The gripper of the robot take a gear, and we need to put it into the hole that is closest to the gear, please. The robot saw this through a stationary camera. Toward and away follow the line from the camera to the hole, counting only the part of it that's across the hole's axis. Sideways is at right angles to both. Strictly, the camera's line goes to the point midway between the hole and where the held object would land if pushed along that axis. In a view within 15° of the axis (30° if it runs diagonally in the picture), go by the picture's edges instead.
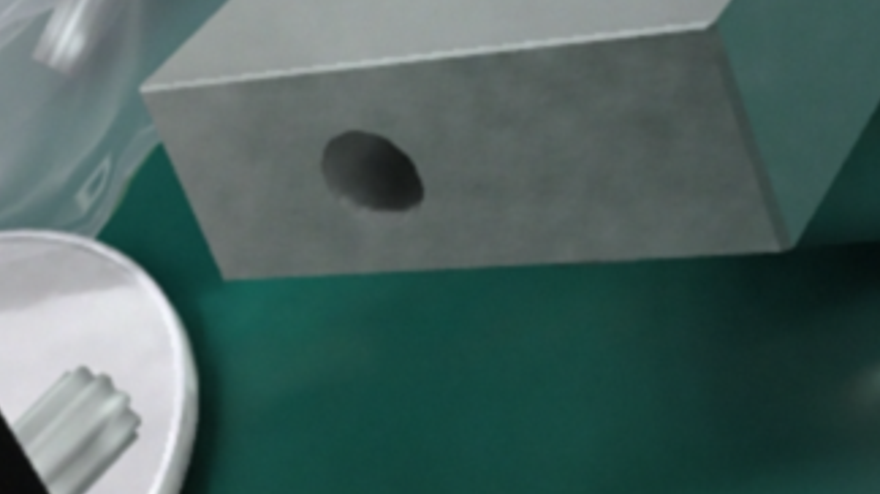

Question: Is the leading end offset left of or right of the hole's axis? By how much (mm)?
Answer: 3.7 mm left
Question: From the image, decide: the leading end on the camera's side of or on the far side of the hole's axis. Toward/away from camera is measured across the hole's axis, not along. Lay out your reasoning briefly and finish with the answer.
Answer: Leading end at x=101, y=405, hole at x=371, y=179
Gap along the axis ≈ 31.8 mm
Pushed straight in, it lands at x=339, y=137
Its miss has a component of 10.6 px towards the camera
Scale that way ≈ 10.12 px/mm
Offset = 10.6 / 10.12 = 1.0 mm
So: Camera's side
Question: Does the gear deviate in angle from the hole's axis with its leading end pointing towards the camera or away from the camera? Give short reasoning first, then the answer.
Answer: If it were straight, the gear would be seen about 52° from end-on
It's seen about 57° from end-on
Its back end leans 57 - 52 = 5° away from the camera, so its leading end points towards the camera
So: Towards
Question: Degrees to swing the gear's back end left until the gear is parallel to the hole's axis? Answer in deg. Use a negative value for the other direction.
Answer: -3
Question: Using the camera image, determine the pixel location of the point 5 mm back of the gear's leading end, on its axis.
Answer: x=52, y=455
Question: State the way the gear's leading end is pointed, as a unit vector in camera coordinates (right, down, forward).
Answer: [0.54, -0.52, 0.66]
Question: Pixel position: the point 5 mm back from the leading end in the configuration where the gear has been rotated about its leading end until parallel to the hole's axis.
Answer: x=57, y=455
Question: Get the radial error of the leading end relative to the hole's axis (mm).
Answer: 3.8
